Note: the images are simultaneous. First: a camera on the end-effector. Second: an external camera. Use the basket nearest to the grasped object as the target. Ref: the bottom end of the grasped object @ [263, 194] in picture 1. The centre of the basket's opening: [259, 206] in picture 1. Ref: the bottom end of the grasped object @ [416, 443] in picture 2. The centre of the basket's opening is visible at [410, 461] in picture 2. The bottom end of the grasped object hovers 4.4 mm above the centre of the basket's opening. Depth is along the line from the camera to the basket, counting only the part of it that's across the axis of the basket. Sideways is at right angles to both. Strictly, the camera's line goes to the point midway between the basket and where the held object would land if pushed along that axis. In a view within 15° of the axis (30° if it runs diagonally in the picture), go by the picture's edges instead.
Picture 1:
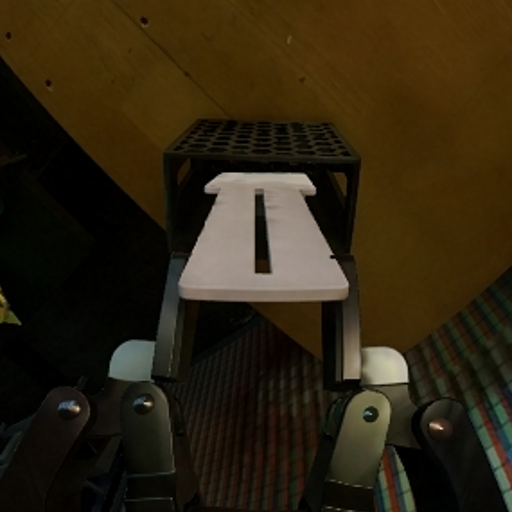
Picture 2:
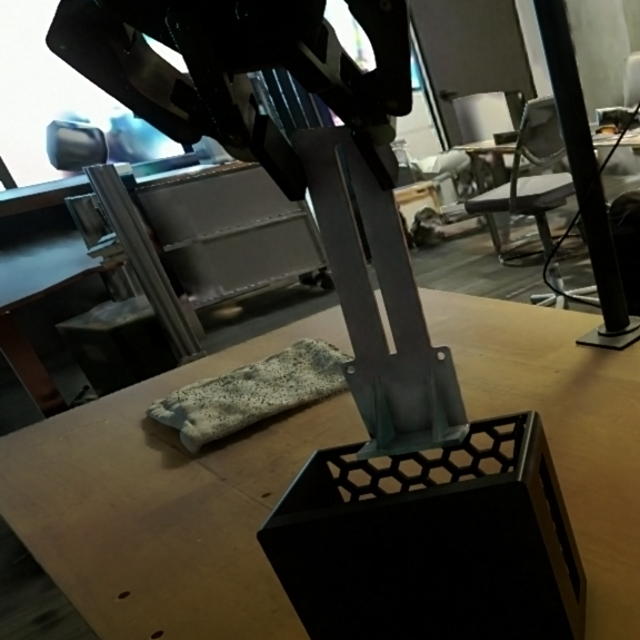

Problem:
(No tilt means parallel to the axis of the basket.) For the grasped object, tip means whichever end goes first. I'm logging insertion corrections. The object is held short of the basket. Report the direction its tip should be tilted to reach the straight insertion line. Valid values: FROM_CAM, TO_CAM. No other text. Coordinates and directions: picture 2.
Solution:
FROM_CAM
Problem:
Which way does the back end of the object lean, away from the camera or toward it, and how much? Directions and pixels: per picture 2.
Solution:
Away from the camera, 8 degrees.
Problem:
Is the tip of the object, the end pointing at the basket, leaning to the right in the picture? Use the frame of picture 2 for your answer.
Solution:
No
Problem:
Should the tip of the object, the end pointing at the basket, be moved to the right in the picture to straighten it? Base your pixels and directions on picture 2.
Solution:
Yes
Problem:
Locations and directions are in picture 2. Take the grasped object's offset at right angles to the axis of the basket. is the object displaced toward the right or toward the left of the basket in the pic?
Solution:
toward the right
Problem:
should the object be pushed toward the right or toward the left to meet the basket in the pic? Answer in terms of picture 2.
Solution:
toward the left
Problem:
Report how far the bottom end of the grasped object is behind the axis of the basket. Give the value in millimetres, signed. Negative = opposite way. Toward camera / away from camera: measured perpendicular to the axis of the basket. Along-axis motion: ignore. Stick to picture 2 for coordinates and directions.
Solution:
8.9
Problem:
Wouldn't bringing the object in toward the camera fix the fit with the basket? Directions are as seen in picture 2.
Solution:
Yes
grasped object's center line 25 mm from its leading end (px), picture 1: [264, 202]
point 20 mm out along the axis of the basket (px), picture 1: [258, 218]
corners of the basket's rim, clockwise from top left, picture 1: [168, 157], [354, 163], [345, 248], [173, 242]
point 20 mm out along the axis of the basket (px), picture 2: [398, 429]
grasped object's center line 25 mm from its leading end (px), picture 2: [405, 401]
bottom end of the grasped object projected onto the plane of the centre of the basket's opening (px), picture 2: [419, 450]
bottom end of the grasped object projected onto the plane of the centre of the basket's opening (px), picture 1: [263, 191]
